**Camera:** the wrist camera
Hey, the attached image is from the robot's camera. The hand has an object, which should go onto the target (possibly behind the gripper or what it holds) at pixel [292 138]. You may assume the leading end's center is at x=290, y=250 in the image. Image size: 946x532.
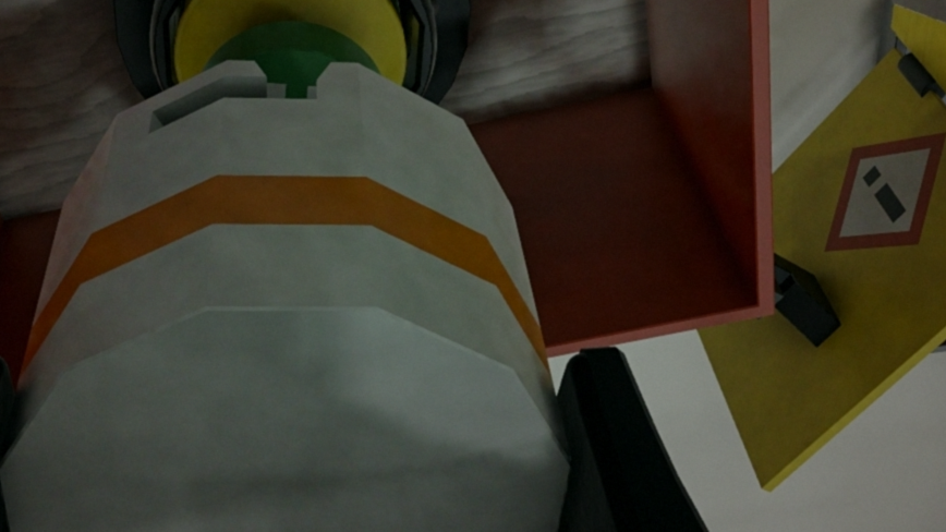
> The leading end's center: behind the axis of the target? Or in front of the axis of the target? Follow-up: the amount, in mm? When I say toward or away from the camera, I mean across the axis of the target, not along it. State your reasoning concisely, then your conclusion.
Leading end at x=290, y=250, target at x=292, y=138
Gap along the axis ≈ 32.5 mm
Pushed straight on, it lands at x=289, y=130
Its miss has a component of 8.1 px toward the viewer
Scale that way ≈ 5.18 px/mm
Offset = 8.1 / 5.18 = 1.6 mm
Final answer: In front, 1.6 mm

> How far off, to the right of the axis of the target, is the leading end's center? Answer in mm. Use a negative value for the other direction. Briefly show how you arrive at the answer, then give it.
Leading end at x=290, y=250, target at x=292, y=138
Gap along the axis ≈ 32.5 mm
Pushed straight on, it lands at x=289, y=130
Its miss has a component of 2.3 px to the left
Scale that way ≈ 6.11 px/mm
Offset = 2.3 / 6.11 = 0.4 mm
Final answer: -0.4

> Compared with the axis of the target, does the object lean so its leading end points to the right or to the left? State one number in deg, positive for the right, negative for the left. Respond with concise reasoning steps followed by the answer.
Leading end at x=290, y=250
30 mm back along its center line: x=289, y=401
If it were straight, that would be at x=291, y=398
The difference has a component of 2.1 px to the left
At about 8.13 px/mm, that's 2.1 / 8.13 = 0.3 mm
Its rear end leans asin(0.3 / 30) = 1° that way, so its leading end points to the right
Final answer: 1

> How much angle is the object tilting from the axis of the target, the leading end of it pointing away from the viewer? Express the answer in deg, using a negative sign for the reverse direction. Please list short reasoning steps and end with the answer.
Leading end at x=290, y=250
30 mm back along its center line: x=289, y=401
If it were straight, that would be at x=291, y=398
The difference has a component of 3.1 px away from the viewer
At about 5.88 px/mm, that's 3.1 / 5.88 = 0.5 mm
Its rear end leans asin(0.5 / 30) = 1° that way, so its leading end points toward the viewer
Final answer: -1
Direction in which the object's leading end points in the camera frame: [-0.06, -0.60, 0.80]
